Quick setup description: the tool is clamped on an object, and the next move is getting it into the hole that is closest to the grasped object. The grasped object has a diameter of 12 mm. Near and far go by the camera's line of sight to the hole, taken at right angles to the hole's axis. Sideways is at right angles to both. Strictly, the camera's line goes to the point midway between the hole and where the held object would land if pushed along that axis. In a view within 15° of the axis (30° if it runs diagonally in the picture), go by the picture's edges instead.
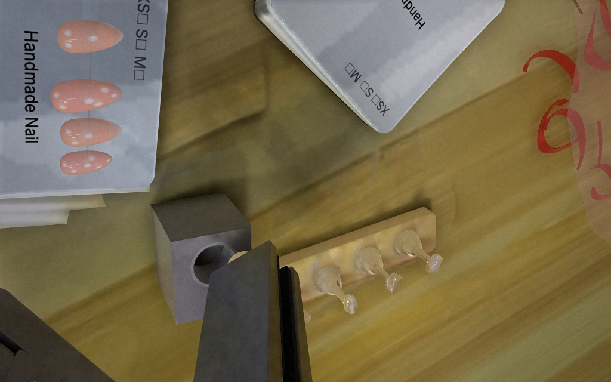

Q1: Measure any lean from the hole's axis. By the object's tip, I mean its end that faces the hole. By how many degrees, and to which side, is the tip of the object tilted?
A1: 9° to the left
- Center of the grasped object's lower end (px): [242, 268]
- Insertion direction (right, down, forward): [-0.42, -0.37, 0.83]
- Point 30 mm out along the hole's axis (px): [244, 310]
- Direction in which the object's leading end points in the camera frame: [-0.50, -0.18, 0.85]
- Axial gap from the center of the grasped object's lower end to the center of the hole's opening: 9.8 mm
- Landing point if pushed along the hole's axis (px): [232, 255]
